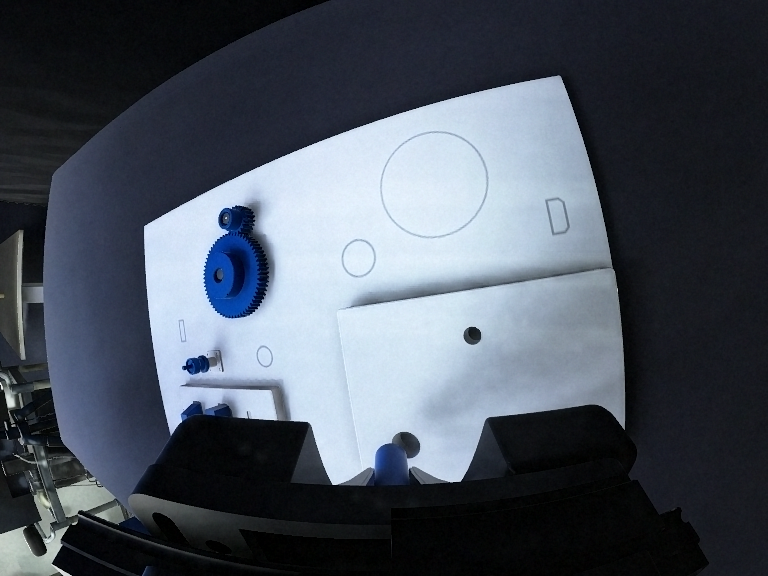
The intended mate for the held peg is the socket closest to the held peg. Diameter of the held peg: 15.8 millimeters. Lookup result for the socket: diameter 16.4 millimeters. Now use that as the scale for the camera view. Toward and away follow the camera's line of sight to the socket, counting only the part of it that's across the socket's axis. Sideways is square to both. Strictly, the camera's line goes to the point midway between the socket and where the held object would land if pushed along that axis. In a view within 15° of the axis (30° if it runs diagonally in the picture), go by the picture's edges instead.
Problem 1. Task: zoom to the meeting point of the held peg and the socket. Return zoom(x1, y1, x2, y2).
zoom(330, 380, 450, 500)
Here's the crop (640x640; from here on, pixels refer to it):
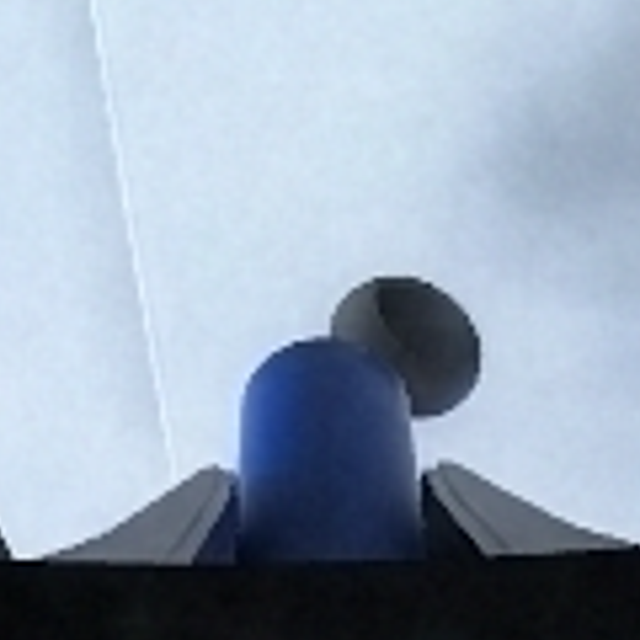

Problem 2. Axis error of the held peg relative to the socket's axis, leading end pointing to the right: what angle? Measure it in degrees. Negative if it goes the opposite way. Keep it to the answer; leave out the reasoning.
-17

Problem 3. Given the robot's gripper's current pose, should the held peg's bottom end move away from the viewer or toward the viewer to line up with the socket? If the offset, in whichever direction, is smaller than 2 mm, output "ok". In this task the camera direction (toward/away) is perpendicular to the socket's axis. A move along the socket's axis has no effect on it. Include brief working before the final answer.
Leading end at (324, 409), socket at (404, 348)
Gap along the axis ≈ 22.4 mm
Pushed straight in, it lands at (404, 320)
Its miss has a component of 22.2 px toward the viewer
Scale that way ≈ 8.05 px/mm
Offset = 22.2 / 8.05 = 2.8 mm
Final answer: Away

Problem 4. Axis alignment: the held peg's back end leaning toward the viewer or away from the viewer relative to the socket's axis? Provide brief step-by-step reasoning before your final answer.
Leading end at (324, 409)
20 mm back along its center line: (328, 505)
If it were straight, that would be at (236, 505)
The difference has a component of 47.6 px toward the viewer
At about 9.1 px/mm, that's 47.6 / 9.1 = 5.2 mm
Its back end leans asin(5.2 / 20) = 15° that way, so its leading end points away from the viewer
Final answer: Toward
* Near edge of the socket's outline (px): (450, 296)
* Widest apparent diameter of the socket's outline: 158 px
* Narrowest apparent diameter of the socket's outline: 134 px
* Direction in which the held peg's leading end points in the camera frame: [0.00, 0.04, 1.00]
